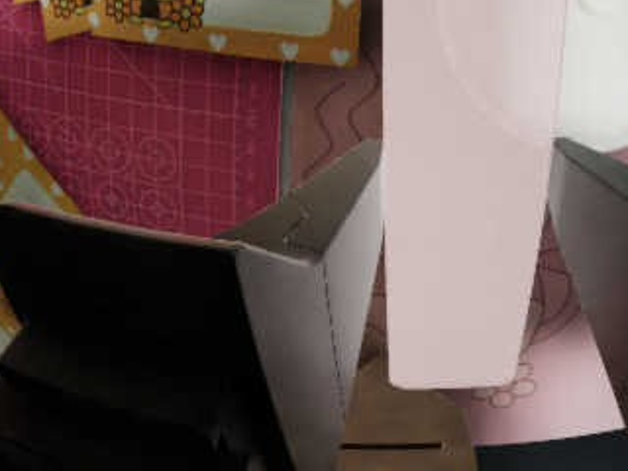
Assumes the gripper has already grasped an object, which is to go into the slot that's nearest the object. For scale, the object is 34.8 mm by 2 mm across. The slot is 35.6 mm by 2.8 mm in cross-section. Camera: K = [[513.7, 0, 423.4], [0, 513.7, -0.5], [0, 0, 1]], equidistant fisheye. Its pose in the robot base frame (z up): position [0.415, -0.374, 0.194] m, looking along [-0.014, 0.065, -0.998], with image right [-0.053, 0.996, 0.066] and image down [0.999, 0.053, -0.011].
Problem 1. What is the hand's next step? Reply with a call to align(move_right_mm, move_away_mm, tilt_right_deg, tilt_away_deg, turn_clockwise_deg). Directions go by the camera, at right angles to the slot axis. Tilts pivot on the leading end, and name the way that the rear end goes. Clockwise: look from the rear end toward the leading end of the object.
align(-19.8, -2.4, 0, 12, -2)
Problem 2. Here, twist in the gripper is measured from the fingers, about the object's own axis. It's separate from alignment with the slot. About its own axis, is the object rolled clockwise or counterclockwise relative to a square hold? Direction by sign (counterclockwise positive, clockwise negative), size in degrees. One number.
0
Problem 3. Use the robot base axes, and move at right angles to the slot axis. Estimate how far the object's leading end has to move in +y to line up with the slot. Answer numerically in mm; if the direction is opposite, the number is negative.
-20
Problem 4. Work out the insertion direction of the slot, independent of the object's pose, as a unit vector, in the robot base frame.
[1.00, 0.04, 0.00]
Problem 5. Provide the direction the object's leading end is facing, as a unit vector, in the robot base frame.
[0.98, 0.05, -0.20]
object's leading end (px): (451, 385)
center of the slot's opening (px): (383, 447)
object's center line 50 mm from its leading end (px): (462, 260)
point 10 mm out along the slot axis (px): (382, 427)
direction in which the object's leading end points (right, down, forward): [-0.02, 0.98, 0.19]
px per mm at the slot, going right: 3.3
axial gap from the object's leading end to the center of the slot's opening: 26 mm
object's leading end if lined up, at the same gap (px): (380, 390)
